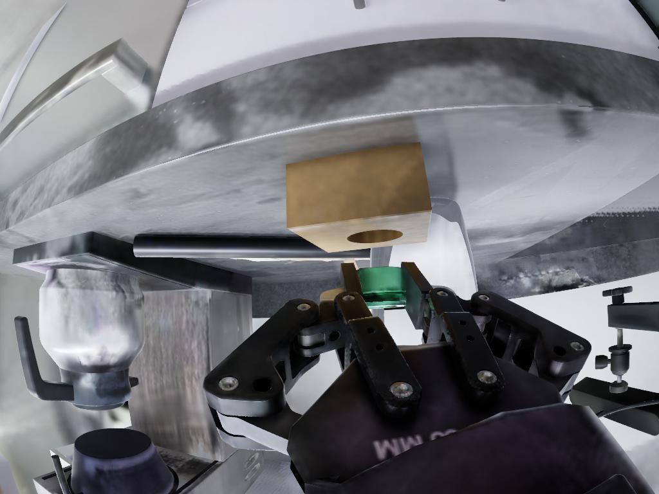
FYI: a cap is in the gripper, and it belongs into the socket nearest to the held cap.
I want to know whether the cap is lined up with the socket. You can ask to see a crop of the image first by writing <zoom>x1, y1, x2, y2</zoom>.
<zoom>310, 200, 450, 340</zoom>
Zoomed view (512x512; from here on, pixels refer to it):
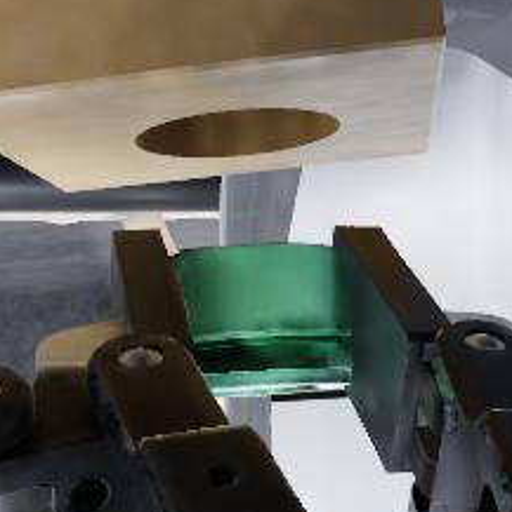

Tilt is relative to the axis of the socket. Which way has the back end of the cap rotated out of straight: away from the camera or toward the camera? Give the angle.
Toward the camera, 3°

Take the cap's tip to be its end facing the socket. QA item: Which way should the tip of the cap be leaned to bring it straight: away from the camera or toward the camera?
The tip should be leaned 3° toward the camera.

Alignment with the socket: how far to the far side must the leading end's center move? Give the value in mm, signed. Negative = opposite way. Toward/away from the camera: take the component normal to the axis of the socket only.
5.1

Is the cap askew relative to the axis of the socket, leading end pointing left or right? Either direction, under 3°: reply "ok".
ok

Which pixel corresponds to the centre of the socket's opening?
(238, 134)

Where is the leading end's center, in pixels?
(247, 260)

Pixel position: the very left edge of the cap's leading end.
(147, 267)

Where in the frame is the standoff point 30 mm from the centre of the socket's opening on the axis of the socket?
(253, 322)

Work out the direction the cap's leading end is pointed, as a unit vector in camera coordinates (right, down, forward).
[-0.03, -0.97, 0.25]

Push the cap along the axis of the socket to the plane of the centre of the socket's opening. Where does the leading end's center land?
(236, 127)

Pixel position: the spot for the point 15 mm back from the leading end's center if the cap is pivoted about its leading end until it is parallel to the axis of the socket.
(255, 359)
